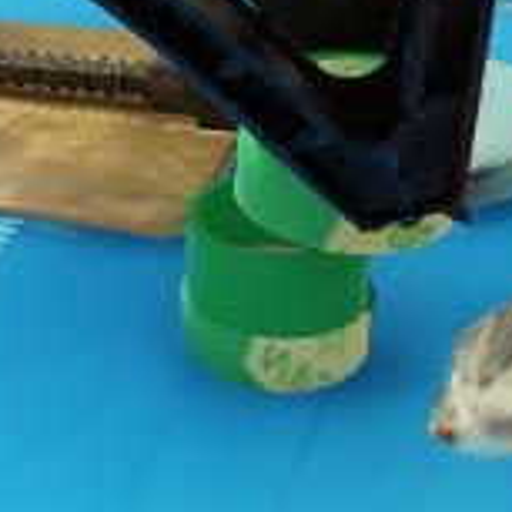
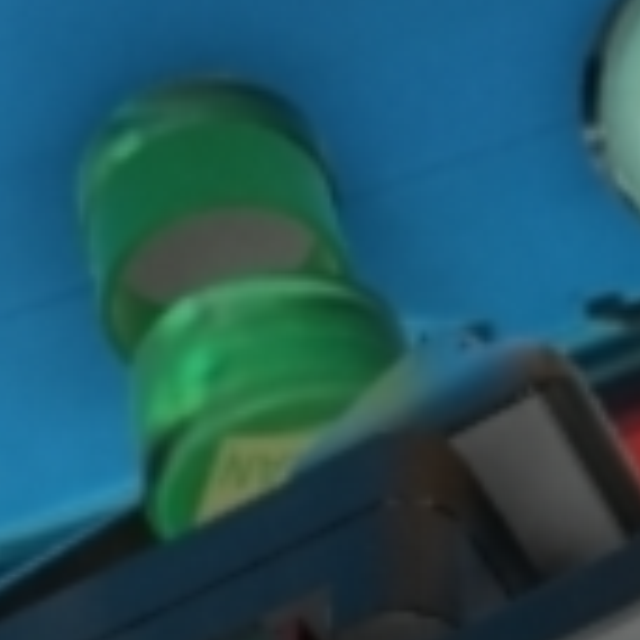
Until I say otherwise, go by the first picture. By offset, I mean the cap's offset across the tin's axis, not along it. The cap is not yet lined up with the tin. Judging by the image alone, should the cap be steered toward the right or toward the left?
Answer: Toward the left
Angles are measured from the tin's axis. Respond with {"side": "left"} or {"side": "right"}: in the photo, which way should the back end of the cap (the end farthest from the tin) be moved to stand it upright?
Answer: {"side": "left"}
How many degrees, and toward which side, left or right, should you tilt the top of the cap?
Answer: 4 degrees, left
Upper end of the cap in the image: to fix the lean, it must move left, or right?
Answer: left
